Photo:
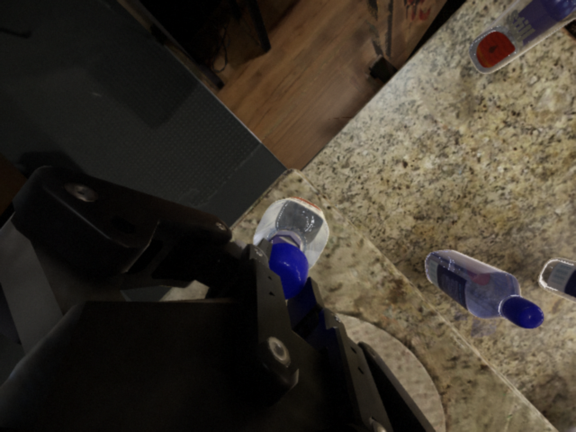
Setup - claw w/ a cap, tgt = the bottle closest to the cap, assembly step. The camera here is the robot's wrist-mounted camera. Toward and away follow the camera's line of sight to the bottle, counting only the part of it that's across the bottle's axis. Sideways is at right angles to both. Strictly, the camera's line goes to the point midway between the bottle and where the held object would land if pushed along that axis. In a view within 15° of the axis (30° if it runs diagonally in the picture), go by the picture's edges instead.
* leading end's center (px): [285, 262]
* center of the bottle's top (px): [282, 251]
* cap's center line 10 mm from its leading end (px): [281, 271]
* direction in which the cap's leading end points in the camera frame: [0.21, -0.35, 0.91]
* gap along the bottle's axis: 13.1 mm
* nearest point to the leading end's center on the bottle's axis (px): [279, 257]
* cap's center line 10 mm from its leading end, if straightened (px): [283, 267]
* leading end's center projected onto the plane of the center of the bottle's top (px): [287, 257]
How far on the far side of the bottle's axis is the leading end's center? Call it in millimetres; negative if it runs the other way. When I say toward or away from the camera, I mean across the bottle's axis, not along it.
+1.8
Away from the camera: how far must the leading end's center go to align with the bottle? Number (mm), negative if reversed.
-1.8
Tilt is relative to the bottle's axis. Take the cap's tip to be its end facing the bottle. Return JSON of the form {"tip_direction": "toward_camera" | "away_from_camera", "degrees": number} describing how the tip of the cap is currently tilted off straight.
{"tip_direction": "toward_camera", "degrees": 16}
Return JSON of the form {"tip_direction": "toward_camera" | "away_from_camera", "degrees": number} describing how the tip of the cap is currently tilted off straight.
{"tip_direction": "toward_camera", "degrees": 16}
